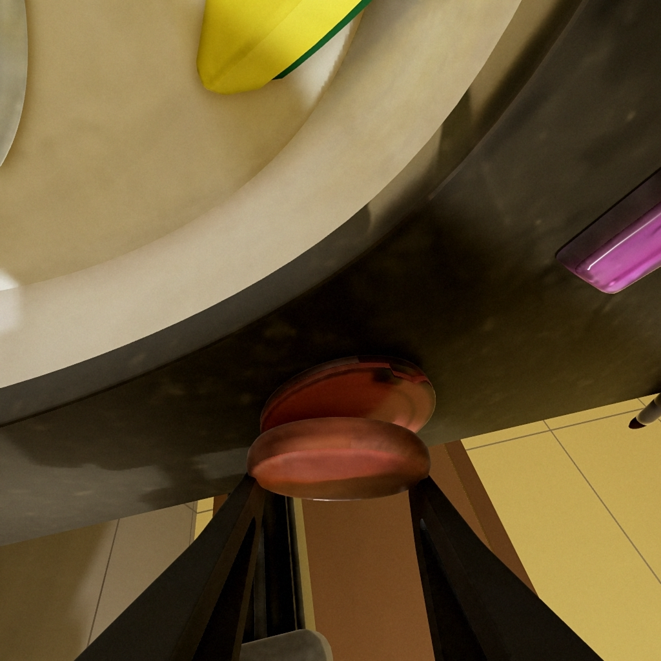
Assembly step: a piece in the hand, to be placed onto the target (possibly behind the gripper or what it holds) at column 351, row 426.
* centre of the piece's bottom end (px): [337, 447]
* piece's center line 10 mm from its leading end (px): [337, 478]
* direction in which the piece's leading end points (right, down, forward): [0.01, -0.77, 0.64]
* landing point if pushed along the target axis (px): [332, 424]
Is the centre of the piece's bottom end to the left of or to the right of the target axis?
left
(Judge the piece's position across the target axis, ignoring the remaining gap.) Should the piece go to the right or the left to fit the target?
It should go to the right.
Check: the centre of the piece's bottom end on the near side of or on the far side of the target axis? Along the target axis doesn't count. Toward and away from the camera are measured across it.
near side
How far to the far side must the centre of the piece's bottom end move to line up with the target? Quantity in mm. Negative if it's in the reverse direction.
5.3
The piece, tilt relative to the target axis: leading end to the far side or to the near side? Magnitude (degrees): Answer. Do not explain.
4° to the near side
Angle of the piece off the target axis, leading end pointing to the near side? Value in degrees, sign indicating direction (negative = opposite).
4
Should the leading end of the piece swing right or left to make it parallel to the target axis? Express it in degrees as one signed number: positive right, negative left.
-12
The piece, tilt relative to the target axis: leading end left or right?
right
